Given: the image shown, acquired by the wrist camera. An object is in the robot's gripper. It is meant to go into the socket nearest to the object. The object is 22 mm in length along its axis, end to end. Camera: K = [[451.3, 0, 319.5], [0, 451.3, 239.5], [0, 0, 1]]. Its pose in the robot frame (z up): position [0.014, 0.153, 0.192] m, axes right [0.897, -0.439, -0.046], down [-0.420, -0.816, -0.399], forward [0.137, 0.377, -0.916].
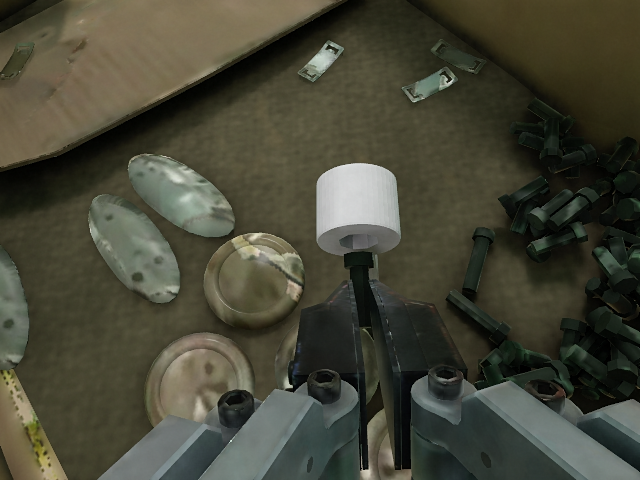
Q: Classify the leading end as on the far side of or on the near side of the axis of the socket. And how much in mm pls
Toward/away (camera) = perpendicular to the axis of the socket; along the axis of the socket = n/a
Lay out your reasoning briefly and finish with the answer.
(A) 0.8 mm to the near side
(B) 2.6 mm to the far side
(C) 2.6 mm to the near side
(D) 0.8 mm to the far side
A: Leading end at [358, 254], socket at [358, 241]
Gap along the axis ≈ 3.0 mm
Pushed straight in, it lands at [358, 245]
Its miss has a component of 3.4 px to the far side
Scale that way ≈ 1.3 px/mm
Offset = 3.4 / 1.3 = 2.6 mm
=> B

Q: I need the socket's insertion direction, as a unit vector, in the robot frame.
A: [0.44, 0.90, 0.00]

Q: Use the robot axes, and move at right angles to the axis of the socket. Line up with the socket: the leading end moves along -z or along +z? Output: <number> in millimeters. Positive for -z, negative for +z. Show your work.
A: Move right ≈ 0.2 mm, along [0.90, -0.44, 0.05]
Move to the far side ≈ -2.6 mm, along [0.04, -0.02, -1.00]
z: 0.2 × 0.05 + -2.6 × -1.0 = 2.6 mm
=> -2.6

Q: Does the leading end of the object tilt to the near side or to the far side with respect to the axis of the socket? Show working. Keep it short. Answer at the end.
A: If it were straight, the object would be seen about 68° from end-on
It's seen about 79° from end-on
Its tail end leans 79 - 68 = 11° to the far side, so its leading end points to the near side
=> near side

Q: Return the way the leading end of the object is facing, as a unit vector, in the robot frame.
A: [0.41, 0.89, 0.18]

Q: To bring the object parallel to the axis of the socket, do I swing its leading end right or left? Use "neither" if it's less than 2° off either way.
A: neither

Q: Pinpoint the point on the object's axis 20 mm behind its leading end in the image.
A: [362, 322]

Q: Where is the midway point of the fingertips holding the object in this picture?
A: [359, 286]

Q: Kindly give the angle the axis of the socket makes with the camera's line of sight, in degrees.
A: 67°

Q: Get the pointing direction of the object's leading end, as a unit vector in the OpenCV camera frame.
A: [-0.03, -0.97, 0.23]

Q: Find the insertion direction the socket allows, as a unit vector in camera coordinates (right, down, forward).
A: [0.00, -0.92, 0.40]

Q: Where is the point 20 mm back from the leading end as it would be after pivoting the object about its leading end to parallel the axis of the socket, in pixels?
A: [361, 320]
